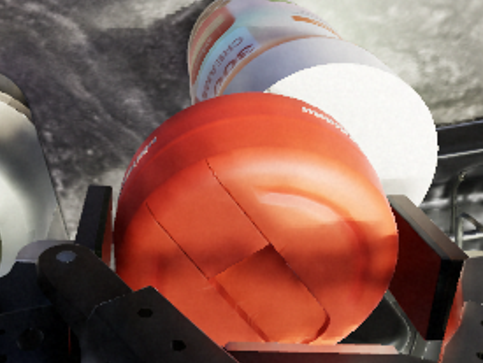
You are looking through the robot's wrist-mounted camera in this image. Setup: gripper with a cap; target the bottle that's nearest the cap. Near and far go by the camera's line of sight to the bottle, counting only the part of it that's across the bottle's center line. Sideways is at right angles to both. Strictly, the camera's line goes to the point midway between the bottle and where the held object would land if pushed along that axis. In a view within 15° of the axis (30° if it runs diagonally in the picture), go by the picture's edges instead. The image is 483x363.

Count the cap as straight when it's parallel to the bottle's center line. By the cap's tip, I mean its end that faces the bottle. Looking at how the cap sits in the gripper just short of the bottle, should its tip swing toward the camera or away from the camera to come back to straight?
Its tip should swing 6° away from the camera.

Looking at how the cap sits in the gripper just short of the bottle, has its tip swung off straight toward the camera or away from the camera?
Its tip has swung 6° toward the camera.

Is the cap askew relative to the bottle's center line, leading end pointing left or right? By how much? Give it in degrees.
3 degrees right

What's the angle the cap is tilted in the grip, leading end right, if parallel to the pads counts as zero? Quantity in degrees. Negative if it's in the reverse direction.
+1
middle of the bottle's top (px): (326,171)
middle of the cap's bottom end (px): (240,206)
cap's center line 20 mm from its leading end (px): (250,250)
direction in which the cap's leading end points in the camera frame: [-0.01, -0.49, 0.87]
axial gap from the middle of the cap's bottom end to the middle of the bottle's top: 7 mm
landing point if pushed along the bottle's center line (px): (237,195)
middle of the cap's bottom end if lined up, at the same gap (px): (333,181)
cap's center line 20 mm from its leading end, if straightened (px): (252,243)
